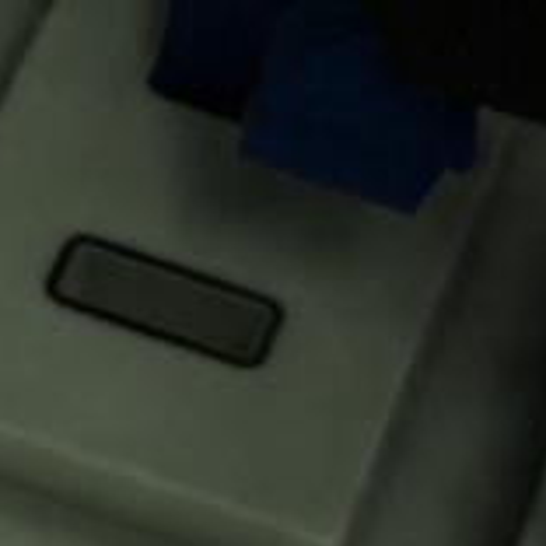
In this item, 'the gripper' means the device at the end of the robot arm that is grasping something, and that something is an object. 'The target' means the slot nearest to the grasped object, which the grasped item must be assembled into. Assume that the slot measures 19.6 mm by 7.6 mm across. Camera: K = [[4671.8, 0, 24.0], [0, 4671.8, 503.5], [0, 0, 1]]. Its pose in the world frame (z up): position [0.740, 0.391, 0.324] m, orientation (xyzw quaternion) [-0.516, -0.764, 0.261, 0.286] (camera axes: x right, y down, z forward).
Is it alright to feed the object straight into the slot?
No. Tilt the object's back end 12° left and 8° away from the camera, pivoting on its leading end. Twist it 12° clockwise, as seen from its back end. Move the object 11.8 mm left and 2.4 mm away from the camera. Then slide it straight in.
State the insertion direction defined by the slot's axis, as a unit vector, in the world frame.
[0.00, 0.00, -1.00]
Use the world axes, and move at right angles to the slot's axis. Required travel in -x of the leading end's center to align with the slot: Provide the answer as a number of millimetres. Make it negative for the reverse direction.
1.2
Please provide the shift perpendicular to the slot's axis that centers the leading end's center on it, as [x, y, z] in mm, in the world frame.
[-1.2, -12.0, 0.0]
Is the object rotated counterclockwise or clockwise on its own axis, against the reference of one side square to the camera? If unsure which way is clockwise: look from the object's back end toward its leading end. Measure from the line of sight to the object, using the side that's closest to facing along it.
counterclockwise
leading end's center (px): [328, 160]
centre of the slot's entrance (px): [165, 300]
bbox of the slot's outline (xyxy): [61, 245, 267, 356]
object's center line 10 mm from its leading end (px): [369, 97]
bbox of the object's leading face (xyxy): [236, 103, 419, 217]
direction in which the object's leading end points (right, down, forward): [-0.33, 0.53, 0.78]
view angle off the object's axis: 44°
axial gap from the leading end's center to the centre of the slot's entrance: 24.8 mm
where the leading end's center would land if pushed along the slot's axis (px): [275, 346]
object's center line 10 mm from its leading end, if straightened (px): [351, 81]
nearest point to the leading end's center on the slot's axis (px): [213, 113]
